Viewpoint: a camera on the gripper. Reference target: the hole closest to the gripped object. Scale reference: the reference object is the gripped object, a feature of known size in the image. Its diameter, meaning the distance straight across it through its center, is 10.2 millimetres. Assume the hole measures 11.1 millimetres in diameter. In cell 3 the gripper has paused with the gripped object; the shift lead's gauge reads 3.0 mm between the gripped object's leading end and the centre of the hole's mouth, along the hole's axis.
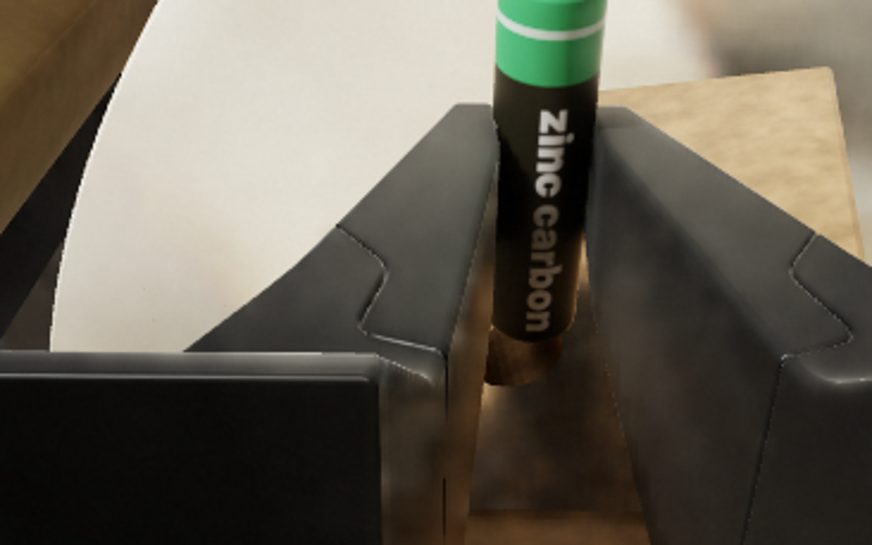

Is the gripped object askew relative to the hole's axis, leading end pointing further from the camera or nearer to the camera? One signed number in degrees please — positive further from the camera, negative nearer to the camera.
9
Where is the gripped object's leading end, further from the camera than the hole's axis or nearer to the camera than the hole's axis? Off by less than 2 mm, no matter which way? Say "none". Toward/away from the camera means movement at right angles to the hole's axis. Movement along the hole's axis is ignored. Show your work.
Leading end at (528, 319), hole at (515, 352)
Gap along the axis ≈ 3.0 mm
Pushed straight in, it lands at (534, 339)
Its miss has a component of 7.4 px further from the camera
Scale that way ≈ 5.61 px/mm
Offset = 7.4 / 5.61 = 1.3 mm
So: none
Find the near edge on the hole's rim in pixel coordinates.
(523, 384)
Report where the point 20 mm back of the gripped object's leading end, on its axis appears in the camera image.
(539, 180)
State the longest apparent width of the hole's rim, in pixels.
97 px
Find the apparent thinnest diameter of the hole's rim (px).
63 px
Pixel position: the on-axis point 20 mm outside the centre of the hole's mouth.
(476, 207)
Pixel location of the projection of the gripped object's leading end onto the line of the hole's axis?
(509, 331)
